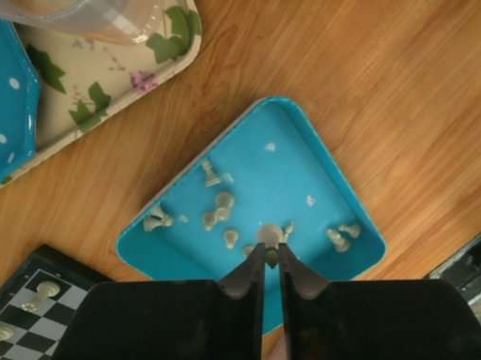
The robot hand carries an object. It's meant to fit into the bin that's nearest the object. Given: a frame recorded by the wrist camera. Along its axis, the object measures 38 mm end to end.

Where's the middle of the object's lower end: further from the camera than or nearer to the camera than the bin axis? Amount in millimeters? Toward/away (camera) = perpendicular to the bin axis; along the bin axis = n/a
Nearer, 28.0 mm
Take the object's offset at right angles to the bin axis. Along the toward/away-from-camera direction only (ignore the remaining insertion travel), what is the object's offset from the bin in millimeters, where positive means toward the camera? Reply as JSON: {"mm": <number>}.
{"mm": 28.0}
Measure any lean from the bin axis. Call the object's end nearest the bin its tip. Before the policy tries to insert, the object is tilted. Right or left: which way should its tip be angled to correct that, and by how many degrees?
Left, 4 degrees
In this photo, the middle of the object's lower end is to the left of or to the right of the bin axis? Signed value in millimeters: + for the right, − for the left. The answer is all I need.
6.7
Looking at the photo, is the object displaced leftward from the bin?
No
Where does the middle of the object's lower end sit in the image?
(269,234)
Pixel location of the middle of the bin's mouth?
(264,252)
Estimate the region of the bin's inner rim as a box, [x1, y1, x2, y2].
[107, 85, 391, 341]
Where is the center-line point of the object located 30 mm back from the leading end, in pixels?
(271,259)
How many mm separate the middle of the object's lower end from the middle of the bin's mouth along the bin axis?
17.0 mm
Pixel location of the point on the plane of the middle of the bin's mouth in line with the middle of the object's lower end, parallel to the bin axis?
(267,223)
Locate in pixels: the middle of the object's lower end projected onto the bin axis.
(266,264)
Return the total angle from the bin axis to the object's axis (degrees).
4 deg
